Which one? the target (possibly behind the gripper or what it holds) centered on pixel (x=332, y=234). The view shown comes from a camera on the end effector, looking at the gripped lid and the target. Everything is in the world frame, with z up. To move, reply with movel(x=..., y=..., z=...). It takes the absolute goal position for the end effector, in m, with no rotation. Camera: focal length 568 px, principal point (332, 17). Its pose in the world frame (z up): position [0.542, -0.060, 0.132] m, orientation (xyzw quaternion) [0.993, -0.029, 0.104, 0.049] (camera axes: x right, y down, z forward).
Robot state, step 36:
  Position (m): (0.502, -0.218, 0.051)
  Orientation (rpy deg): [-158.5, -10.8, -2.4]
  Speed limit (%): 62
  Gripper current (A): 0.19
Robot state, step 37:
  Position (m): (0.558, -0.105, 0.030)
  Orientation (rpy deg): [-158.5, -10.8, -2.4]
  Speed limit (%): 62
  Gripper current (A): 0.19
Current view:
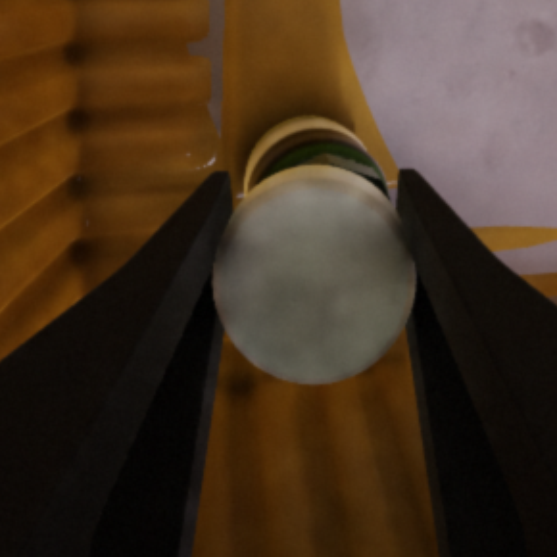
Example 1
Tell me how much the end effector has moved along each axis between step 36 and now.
(0.056, 0.113, -0.021)

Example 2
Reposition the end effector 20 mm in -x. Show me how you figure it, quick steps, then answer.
Now at (0.558, -0.105, 0.030)
Move by (-0.020, 0.000, 0.000)
x: 0.558 - 0.020 = 0.538
y: -0.105 + 0.000 = -0.105
z: 0.030 + 0.000 = 0.030
=> movel(x=0.538, y=-0.105, z=0.030)
